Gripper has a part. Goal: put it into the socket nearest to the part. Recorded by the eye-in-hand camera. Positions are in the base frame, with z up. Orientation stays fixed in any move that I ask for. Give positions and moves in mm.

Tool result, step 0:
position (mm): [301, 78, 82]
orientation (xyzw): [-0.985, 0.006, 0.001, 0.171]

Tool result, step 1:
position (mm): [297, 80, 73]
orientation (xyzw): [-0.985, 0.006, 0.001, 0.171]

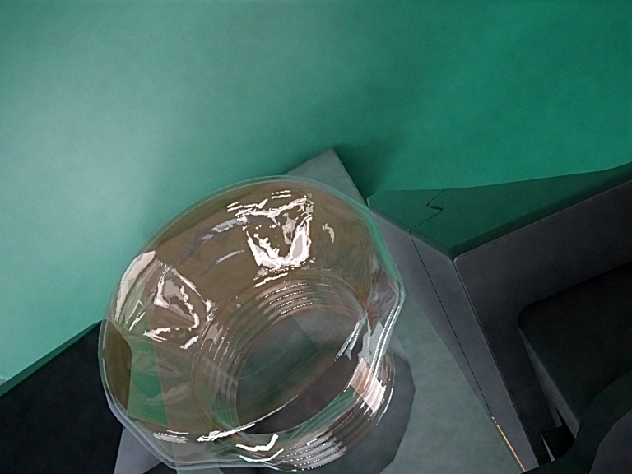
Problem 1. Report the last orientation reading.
[-0.985, 0.006, 0.001, 0.171]
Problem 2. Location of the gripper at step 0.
[301, 78, 82]
